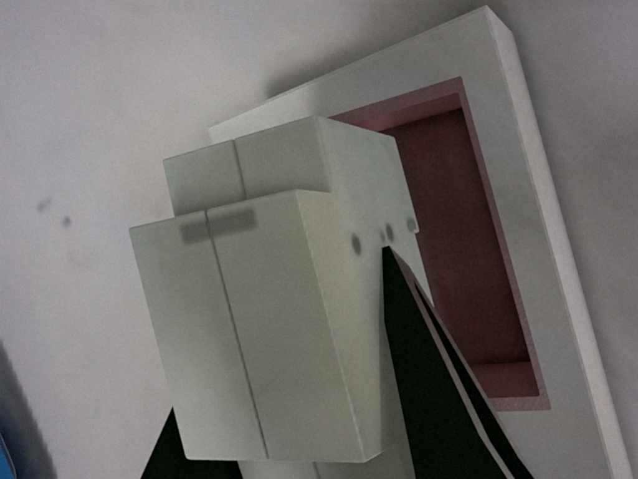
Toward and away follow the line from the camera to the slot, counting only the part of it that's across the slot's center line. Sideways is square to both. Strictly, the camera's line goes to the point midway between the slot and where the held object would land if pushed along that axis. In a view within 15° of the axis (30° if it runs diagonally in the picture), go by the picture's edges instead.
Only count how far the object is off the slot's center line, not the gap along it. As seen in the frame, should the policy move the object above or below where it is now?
Above

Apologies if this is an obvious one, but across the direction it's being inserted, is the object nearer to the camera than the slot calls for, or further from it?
further
